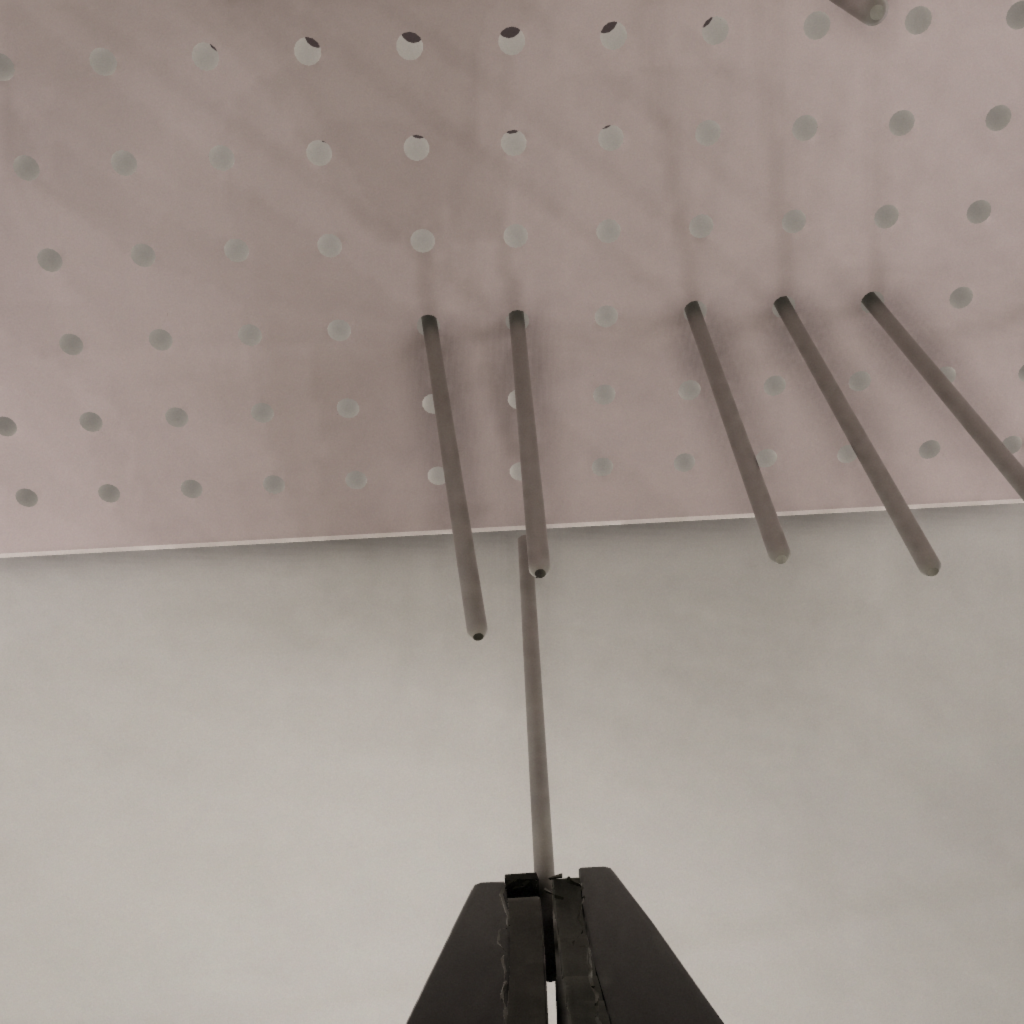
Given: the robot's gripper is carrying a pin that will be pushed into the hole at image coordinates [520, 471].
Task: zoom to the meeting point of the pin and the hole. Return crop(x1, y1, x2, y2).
crop(340, 370, 680, 710)
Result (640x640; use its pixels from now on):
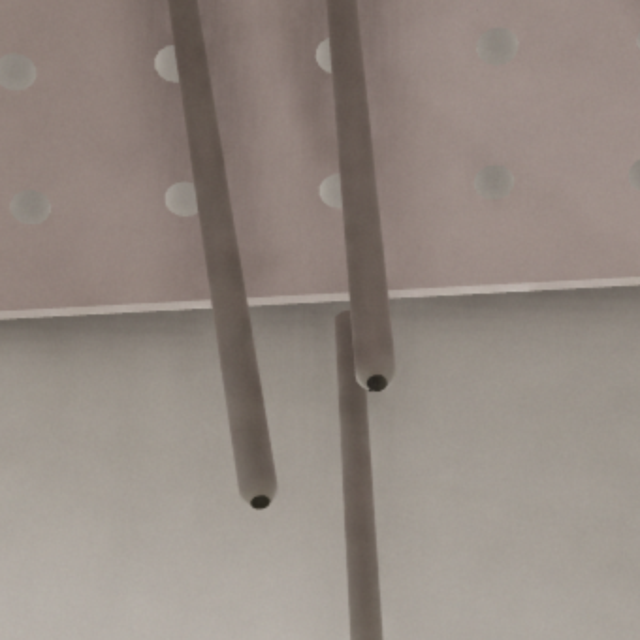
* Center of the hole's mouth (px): (339, 190)
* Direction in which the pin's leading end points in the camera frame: [-0.03, -0.59, 0.81]
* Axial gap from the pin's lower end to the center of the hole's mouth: 8.7 mm
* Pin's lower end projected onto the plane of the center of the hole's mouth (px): (341, 239)
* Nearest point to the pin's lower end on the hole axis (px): (345, 264)
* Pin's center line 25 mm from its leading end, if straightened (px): (369, 588)
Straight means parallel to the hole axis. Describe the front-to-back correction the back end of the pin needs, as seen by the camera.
Leaning toward the camera
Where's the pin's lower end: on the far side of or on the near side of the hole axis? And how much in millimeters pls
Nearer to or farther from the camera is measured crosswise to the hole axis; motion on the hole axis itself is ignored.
Far side, 3.7 mm
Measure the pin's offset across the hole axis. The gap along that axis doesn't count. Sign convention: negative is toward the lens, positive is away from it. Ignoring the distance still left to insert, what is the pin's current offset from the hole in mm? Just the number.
3.7
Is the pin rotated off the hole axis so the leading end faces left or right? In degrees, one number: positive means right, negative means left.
1
